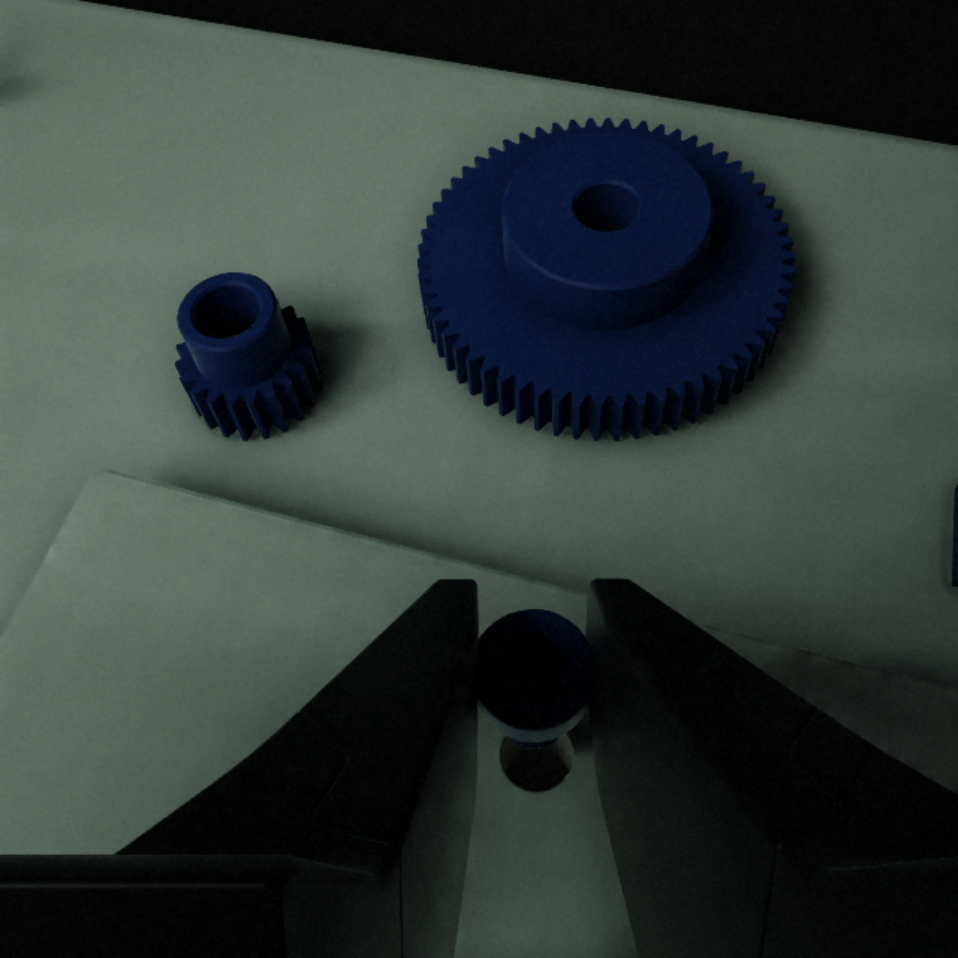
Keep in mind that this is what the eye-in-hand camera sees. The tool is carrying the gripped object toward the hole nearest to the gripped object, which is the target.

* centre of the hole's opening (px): [536, 754]
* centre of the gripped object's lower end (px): [534, 715]
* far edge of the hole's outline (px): [535, 718]
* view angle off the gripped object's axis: 10°
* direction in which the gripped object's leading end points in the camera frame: [0.05, 0.38, 0.92]
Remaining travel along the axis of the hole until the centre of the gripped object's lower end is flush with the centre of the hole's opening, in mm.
Can't tell exactly when looking along the axis: probably 0 to 9 mm. A look from the side would settle it.
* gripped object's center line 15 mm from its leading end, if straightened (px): [532, 676]
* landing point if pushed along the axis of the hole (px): [534, 725]
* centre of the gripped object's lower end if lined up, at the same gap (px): [536, 745]
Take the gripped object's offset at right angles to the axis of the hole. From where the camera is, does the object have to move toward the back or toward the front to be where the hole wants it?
front
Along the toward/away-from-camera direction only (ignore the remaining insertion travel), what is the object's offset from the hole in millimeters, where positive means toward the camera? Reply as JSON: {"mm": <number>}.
{"mm": -3.7}
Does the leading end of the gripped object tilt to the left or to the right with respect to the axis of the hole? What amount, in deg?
0°
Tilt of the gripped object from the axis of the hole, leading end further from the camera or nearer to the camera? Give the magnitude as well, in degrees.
7° further
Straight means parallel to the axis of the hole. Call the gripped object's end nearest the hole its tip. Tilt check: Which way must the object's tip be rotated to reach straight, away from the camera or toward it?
The tip must be rotated 7° toward the camera.
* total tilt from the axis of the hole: 7°
